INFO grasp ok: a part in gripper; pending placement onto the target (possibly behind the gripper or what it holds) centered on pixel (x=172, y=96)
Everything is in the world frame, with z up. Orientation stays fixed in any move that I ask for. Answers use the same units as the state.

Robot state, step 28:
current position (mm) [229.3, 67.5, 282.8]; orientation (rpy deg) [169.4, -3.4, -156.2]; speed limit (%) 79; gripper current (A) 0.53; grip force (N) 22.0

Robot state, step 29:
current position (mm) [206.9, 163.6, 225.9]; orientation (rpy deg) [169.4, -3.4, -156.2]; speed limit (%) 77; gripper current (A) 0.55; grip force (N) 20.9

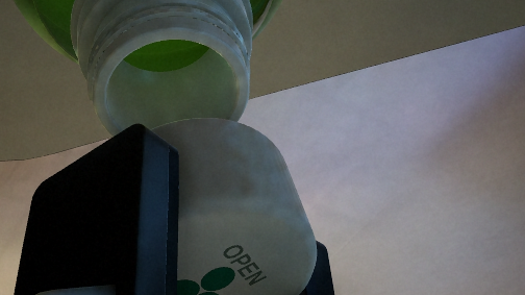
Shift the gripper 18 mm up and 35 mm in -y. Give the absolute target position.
[206.9, 128.6, 243.9]
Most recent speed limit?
77%
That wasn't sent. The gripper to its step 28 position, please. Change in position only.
[22.4, -96.1, 56.9]
